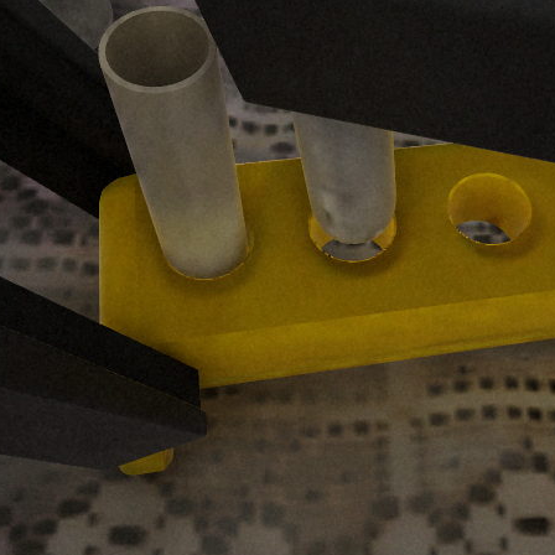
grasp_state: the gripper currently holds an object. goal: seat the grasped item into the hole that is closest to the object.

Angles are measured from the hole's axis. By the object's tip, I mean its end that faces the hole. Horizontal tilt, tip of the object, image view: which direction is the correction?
Left
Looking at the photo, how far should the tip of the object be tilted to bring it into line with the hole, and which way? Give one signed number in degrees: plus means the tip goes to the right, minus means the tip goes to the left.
-5°
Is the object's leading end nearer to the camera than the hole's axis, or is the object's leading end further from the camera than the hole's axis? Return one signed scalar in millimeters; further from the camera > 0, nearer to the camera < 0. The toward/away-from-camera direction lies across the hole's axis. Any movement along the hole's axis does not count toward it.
0.2
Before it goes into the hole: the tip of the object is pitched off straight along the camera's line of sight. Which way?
Toward the lens
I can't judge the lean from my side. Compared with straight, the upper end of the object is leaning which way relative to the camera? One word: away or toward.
away
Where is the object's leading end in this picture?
(355, 218)
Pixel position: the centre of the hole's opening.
(352, 223)
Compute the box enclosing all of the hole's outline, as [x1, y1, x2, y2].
[310, 189, 394, 259]
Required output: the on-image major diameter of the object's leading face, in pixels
69
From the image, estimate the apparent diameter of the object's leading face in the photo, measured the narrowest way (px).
56
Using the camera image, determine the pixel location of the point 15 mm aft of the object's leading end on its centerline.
(349, 171)
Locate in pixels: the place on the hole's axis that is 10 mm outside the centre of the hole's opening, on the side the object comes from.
(353, 195)
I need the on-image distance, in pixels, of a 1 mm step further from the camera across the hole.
4.4
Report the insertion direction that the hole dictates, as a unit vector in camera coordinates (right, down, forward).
[-0.11, 0.54, 0.84]
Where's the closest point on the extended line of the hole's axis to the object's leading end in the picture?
(353, 219)
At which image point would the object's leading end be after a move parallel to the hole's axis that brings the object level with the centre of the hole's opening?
(355, 222)
